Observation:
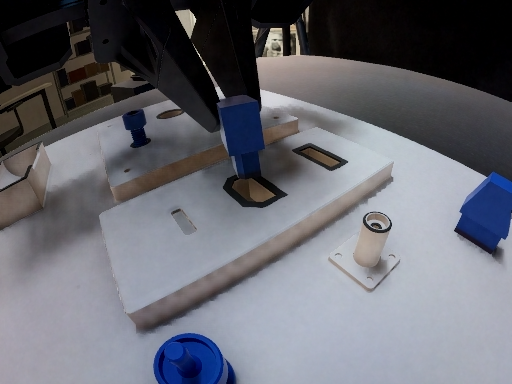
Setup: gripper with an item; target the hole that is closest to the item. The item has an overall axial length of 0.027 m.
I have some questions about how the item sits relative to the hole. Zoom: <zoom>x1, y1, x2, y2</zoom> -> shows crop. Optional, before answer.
<zoom>170, 70, 330, 230</zoom>
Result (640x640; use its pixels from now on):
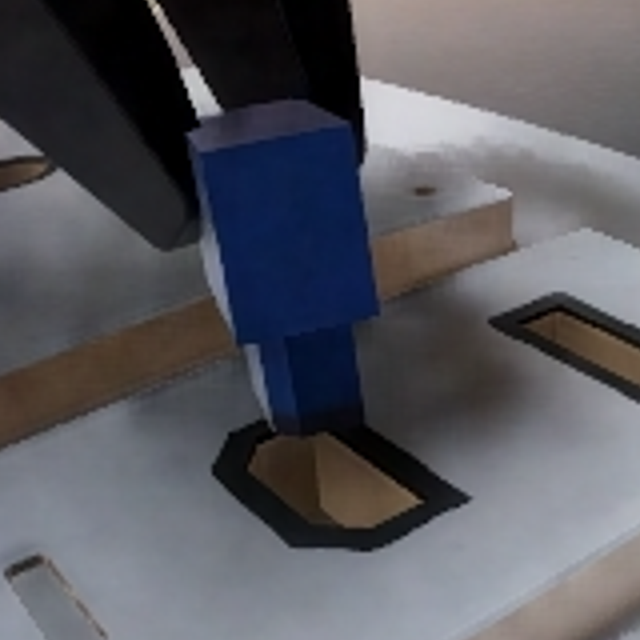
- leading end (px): (303, 398)
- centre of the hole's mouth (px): (322, 473)
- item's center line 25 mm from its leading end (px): (259, 139)
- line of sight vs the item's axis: 66.3°
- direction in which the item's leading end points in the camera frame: [0.14, 0.86, 0.48]
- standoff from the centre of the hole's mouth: 3.5 mm
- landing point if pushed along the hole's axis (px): (306, 429)
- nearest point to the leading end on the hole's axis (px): (319, 441)
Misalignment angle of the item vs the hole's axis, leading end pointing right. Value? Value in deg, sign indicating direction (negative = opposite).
3.7
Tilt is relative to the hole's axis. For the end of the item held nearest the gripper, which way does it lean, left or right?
left
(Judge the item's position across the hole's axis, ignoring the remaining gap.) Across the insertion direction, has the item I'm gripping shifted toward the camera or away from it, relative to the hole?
It has shifted away from the camera.
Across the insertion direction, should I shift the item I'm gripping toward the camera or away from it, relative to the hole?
I should shift it toward the camera.
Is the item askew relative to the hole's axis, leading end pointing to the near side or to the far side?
near side
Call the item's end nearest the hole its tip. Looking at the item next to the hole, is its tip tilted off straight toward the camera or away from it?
Its tip is tilted off toward the camera.
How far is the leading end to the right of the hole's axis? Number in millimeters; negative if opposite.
-1.1
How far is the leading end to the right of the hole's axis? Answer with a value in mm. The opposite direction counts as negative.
-1.1
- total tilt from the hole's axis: 8.0°
